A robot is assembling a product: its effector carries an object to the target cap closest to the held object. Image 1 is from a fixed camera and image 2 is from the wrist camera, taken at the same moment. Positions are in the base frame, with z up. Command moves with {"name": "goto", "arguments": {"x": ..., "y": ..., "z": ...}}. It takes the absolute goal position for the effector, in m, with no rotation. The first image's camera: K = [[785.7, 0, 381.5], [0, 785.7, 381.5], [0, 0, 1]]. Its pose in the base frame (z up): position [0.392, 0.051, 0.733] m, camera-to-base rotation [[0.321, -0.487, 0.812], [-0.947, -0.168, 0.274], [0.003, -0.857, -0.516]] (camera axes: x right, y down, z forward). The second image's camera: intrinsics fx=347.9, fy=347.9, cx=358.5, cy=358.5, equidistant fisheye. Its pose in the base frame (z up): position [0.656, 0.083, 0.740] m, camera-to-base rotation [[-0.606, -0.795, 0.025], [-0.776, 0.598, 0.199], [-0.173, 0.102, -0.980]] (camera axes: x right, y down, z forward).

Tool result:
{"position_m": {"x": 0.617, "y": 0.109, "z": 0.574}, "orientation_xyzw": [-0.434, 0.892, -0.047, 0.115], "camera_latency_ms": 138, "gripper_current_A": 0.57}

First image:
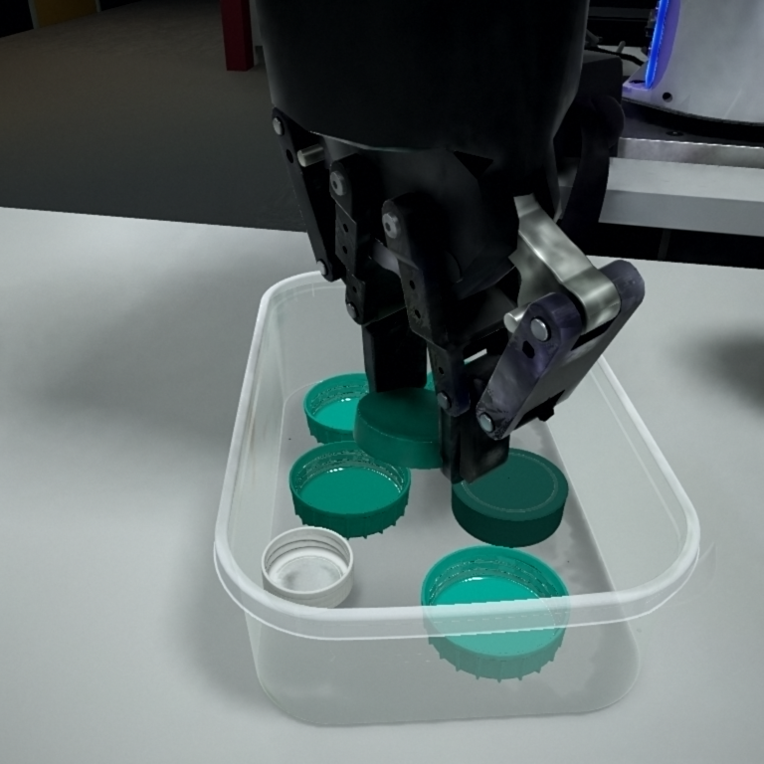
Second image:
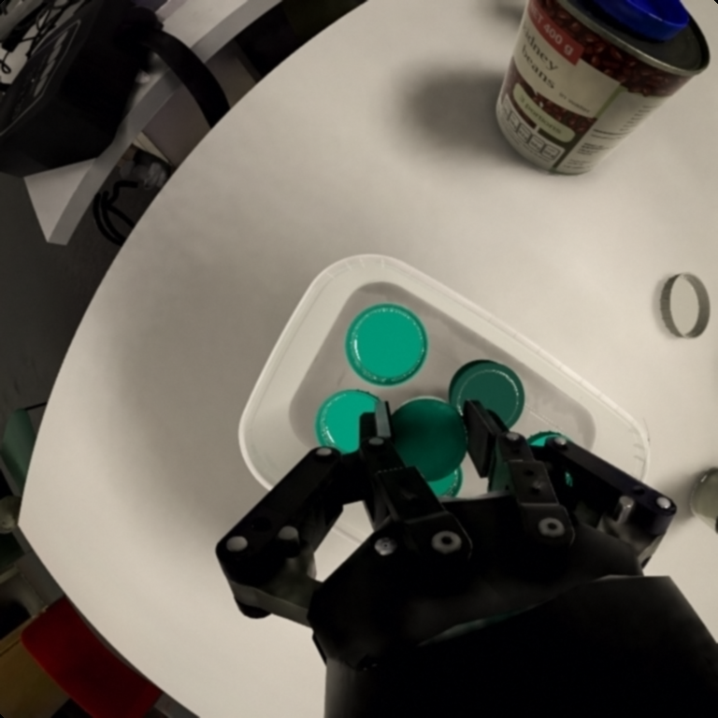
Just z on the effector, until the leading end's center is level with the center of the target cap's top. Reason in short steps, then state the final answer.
Now at {"x": 0.617, "y": 0.109, "z": 0.574}
Move by {"x": 0.000, "y": 0.000, "z": -0.004}
x: 0.617 + 0.000 = 0.617
y: 0.109 + 0.000 = 0.109
z: 0.574 - 0.004 = 0.570
Answer: {"name": "goto", "arguments": {"x": 0.617, "y": 0.109, "z": 0.570}}
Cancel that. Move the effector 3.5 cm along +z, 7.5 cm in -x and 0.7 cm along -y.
{"name": "goto", "arguments": {"x": 0.542, "y": 0.102, "z": 0.609}}
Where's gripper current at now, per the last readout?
0.57 A
